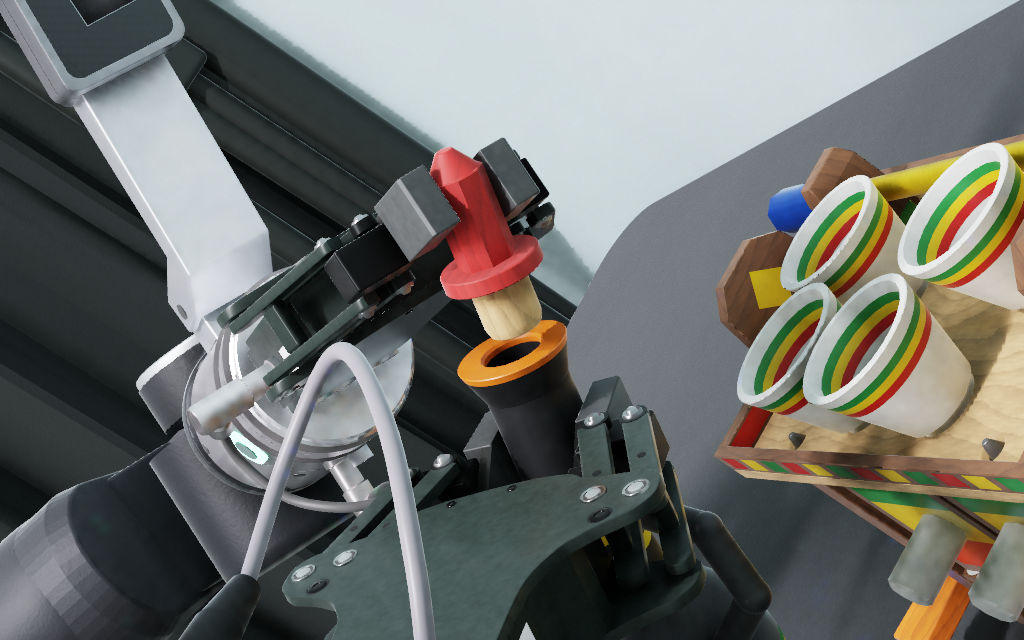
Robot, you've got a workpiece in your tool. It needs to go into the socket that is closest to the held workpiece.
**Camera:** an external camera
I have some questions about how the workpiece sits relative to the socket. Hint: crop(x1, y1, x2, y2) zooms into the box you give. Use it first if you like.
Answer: crop(320, 120, 640, 440)
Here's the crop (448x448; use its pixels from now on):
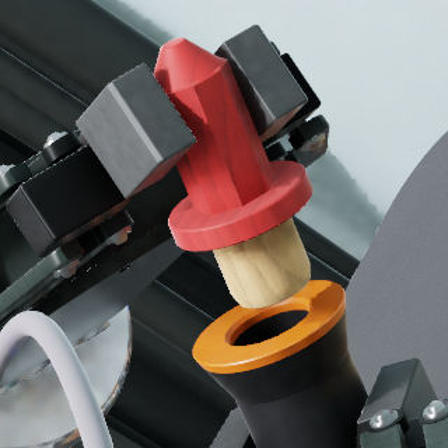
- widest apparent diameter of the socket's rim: 87 px
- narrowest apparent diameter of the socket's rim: 31 px
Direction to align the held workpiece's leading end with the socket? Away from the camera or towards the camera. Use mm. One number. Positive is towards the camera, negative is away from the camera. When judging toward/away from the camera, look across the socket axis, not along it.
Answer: -7.0
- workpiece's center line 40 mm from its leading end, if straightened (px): [180, 74]
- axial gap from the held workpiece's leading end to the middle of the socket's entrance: 7.1 mm
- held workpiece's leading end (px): [275, 290]
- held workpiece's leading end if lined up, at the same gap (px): [252, 285]
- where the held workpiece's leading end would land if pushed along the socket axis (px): [291, 327]
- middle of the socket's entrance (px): [268, 321]
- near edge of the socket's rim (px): [274, 336]
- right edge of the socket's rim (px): [308, 303]
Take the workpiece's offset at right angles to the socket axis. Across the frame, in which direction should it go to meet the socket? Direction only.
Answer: left
